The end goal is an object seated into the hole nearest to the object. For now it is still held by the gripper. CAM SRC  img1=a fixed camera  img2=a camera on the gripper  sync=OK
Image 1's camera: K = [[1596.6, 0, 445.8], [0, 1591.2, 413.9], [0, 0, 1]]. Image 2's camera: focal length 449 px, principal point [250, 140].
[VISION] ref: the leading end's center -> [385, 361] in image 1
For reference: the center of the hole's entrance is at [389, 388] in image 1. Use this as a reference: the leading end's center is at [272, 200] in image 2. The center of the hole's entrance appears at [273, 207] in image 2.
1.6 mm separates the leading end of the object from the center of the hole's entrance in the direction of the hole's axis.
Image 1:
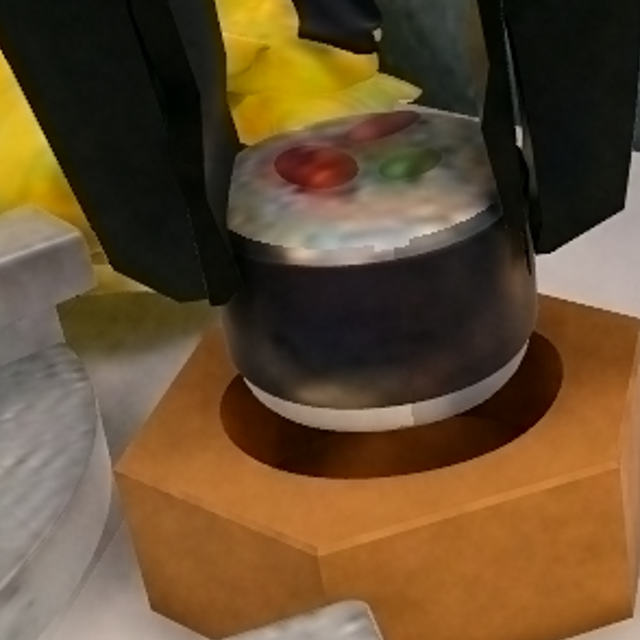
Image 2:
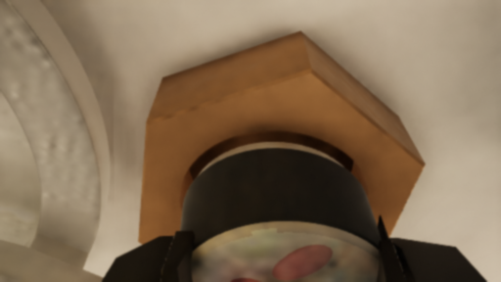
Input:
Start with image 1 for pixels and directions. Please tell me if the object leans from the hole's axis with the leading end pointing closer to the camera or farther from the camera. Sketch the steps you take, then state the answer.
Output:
If it were straight, the object would be seen about 63° from end-on
It's seen about 59° from end-on
Its rear end leans 63 - 59 = 4° closer to the camera, so its leading end points farther from the camera
Answer: farther

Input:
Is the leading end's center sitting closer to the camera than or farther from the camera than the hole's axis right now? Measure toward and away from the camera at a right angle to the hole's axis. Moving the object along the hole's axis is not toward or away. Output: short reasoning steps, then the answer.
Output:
Image 1: leading end at [385, 361], hole at [389, 388]
Image 2: leading end at [272, 200], hole at [273, 207]
Let g be the gap along the axis, d the offset away from image 1's camera, and s the offset to the right in image 1
s ≈ 0.1 mm
In image 1 it looks 3.0 mm out along the axis: 0.88 g + 0.47 d = 3.0
In image 2 it looks -1.4 mm out along the axis: 0.66 g - 0.75 d - 0.03 s = -1.4
Solving: g = 1.6 mm, d = 3.3 mm
Answer: farther
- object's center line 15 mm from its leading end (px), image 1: [366, 241]
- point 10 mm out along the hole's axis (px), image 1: [375, 306]
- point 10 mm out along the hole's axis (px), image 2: [275, 243]
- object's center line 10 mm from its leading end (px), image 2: [275, 239]
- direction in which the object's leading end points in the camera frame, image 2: [-0.02, -0.60, 0.80]
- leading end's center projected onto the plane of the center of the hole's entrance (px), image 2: [272, 194]
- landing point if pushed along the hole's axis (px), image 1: [387, 373]

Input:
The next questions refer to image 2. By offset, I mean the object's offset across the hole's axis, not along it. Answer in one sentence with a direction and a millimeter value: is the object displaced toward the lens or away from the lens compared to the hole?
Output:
It is displaced 3.3 mm toward the lens.
